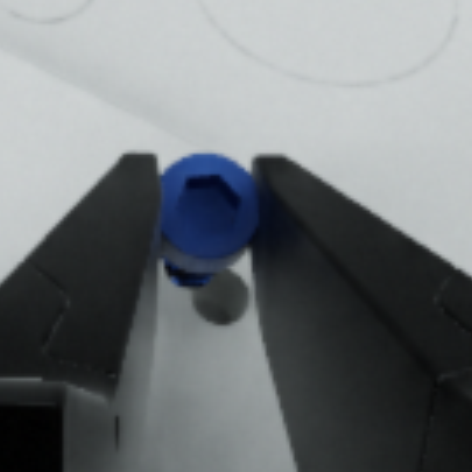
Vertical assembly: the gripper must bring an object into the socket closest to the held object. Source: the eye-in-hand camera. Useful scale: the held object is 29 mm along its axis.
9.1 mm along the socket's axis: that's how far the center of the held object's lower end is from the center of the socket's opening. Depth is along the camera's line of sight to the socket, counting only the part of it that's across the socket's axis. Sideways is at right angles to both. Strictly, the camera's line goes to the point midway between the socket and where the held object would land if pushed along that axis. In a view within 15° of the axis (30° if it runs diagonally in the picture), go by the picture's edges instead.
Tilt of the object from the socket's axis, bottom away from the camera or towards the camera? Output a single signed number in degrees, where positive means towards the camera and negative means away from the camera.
-11.2
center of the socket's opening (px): x=220, y=295
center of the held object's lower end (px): x=189, y=259
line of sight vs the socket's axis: 23.8 degrees
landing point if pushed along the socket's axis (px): x=182, y=284
